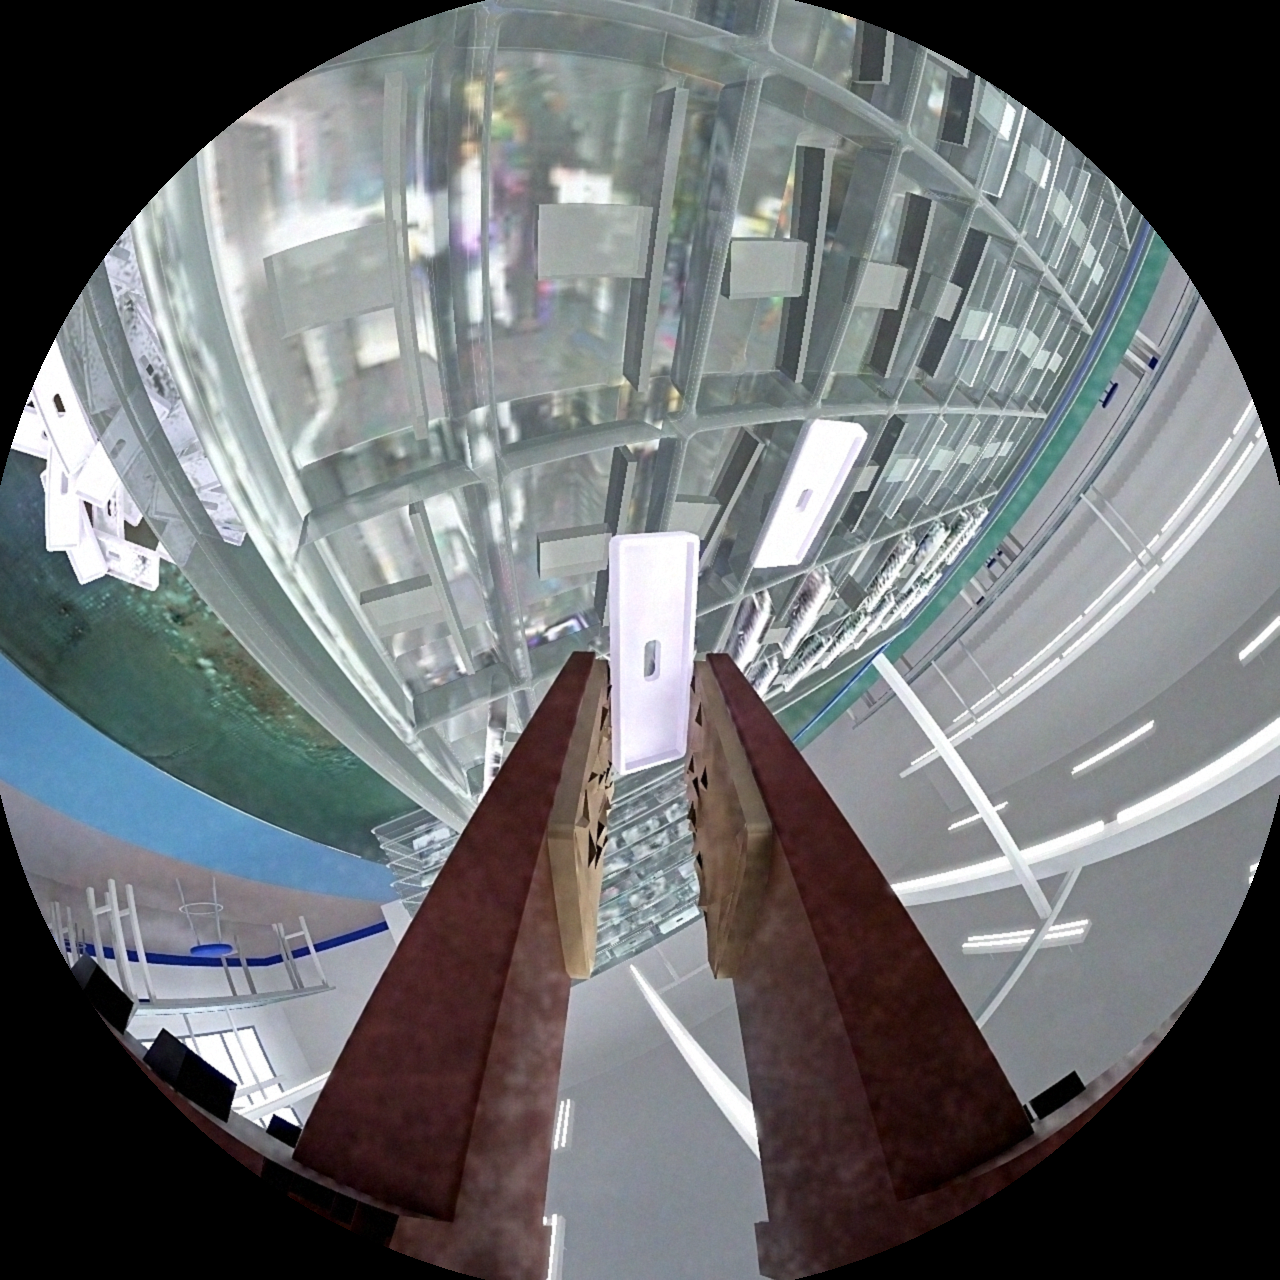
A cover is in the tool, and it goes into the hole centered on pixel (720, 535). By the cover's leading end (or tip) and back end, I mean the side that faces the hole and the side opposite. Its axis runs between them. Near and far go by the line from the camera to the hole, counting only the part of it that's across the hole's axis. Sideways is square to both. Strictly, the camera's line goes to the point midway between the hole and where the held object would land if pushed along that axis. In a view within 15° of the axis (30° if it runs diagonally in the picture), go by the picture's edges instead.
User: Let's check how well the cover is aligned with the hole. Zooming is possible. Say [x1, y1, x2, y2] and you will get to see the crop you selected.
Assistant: [360, 210, 1010, 860]
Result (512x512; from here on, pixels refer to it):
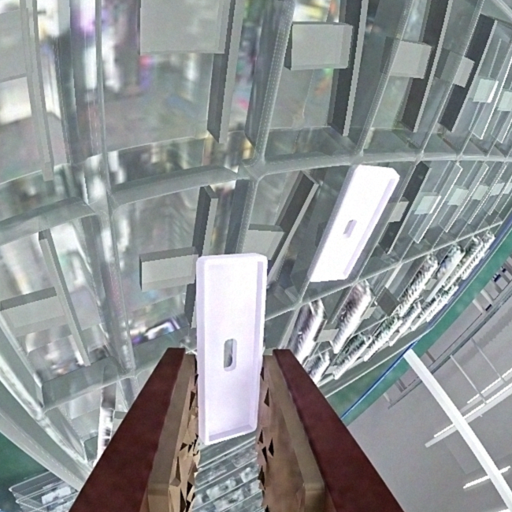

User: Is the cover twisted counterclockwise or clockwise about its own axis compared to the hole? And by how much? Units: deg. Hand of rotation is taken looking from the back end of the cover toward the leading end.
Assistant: 11° clockwise

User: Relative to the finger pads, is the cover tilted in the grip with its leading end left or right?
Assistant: Left

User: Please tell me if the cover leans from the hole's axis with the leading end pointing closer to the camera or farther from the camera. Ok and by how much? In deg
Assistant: 29° farther

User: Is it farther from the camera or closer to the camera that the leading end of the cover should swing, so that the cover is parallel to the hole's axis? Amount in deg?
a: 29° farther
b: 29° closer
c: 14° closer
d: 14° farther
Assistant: b

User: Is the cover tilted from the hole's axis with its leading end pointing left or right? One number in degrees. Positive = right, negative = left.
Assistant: -15

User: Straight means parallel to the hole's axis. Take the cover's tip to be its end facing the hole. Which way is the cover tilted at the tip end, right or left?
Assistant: Left
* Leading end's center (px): (226, 351)
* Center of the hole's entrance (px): (284, 256)
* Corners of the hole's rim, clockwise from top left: (261, 177), (352, 165), (296, 304), (227, 332)
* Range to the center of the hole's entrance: 7.4 cm
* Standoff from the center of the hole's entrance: 10.8 mm
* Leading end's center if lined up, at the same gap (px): (316, 293)
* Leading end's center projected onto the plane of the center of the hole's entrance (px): (199, 310)
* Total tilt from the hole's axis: 32°
